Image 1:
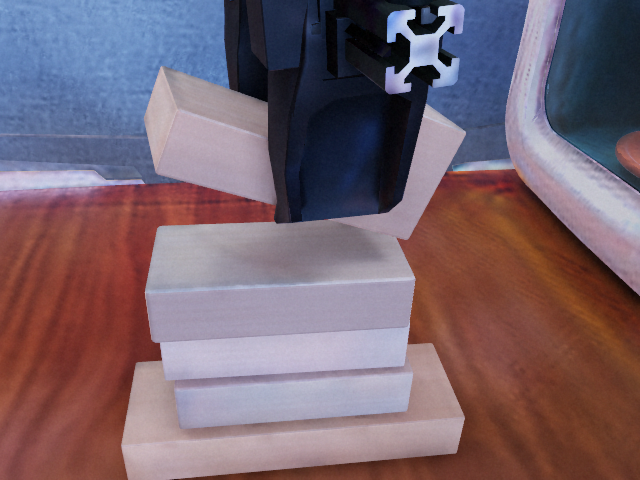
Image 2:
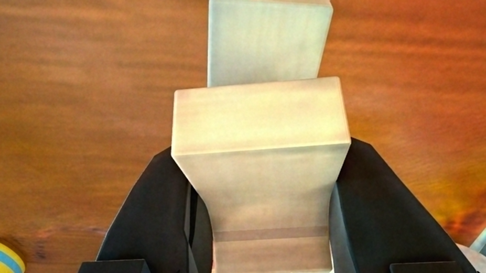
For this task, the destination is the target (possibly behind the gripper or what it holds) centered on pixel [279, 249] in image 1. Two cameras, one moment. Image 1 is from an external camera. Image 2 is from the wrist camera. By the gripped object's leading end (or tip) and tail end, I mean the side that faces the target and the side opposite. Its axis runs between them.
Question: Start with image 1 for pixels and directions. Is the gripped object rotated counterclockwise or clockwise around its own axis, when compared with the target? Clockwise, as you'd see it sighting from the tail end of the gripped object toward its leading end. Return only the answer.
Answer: Counterclockwise
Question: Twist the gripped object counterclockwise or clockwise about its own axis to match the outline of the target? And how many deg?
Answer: Clockwise, 10.6°
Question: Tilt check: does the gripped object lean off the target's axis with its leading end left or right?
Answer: Left
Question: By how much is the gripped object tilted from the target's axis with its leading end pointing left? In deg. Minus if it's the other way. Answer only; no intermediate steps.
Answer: 22.3
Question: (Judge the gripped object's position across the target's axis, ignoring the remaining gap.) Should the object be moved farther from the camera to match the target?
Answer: No
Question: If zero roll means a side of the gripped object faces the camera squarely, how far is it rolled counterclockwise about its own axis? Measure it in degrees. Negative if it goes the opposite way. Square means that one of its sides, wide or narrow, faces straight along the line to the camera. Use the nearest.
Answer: 23.8
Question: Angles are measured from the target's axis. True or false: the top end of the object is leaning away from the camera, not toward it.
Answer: True
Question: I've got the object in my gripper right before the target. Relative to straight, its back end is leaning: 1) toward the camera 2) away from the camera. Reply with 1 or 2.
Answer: 2
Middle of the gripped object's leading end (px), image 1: [277, 181]
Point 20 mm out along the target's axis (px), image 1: [279, 175]
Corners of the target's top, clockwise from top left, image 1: [155, 223], [388, 214], [418, 279], [142, 293]
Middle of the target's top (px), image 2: [258, 107]
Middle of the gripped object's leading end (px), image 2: [263, 149]
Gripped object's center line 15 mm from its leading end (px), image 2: [267, 208]
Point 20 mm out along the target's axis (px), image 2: [260, 155]
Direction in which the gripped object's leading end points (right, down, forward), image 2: [-0.03, -0.90, 0.44]
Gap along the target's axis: 18 mm
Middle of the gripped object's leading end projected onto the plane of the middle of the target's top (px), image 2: [261, 106]
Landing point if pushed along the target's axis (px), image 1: [277, 247]
